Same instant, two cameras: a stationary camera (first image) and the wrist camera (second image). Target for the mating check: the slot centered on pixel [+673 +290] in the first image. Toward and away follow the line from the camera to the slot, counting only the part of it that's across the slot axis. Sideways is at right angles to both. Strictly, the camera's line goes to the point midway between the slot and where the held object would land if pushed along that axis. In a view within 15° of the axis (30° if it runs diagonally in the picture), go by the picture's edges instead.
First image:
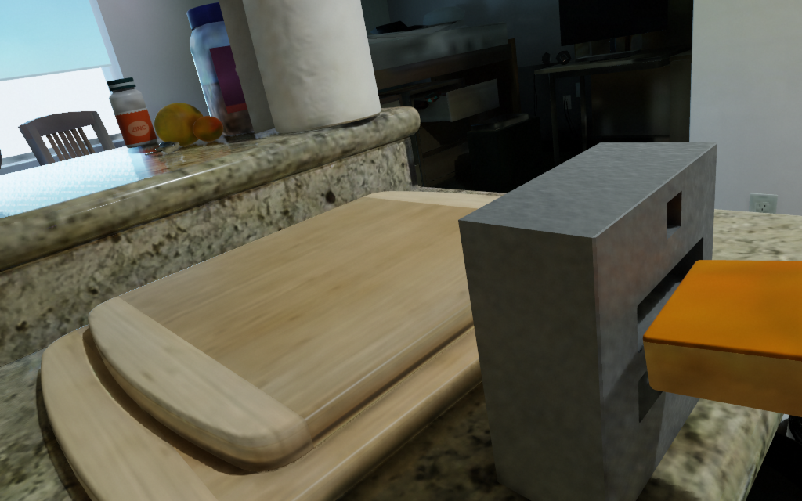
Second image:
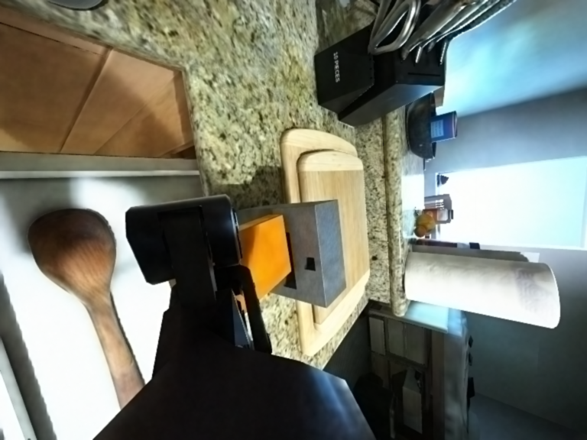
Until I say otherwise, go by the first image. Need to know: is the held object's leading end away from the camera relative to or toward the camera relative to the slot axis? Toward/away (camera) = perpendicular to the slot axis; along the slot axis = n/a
Toward
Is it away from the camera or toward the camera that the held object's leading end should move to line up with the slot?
Away
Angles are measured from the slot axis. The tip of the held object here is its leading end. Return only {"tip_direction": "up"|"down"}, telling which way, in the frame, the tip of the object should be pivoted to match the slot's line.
{"tip_direction": "up"}
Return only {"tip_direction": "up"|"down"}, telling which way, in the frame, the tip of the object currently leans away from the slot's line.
{"tip_direction": "down"}
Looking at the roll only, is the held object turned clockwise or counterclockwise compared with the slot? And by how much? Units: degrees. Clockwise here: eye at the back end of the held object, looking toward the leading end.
Clockwise, 2°
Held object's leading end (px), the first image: (673, 317)
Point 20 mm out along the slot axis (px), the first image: (731, 301)
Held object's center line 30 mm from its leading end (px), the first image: (777, 325)
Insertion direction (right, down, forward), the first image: [-0.69, -0.15, 0.71]
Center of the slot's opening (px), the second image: (286, 260)
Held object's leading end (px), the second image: (280, 243)
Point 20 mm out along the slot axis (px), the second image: (274, 266)
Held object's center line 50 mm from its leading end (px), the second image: (250, 262)
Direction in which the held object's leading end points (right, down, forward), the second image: [0.49, -0.25, 0.83]
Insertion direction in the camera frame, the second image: [0.61, -0.18, 0.77]
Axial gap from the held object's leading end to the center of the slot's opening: 8 mm
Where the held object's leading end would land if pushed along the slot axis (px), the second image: (285, 241)
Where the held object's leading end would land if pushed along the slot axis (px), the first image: (649, 311)
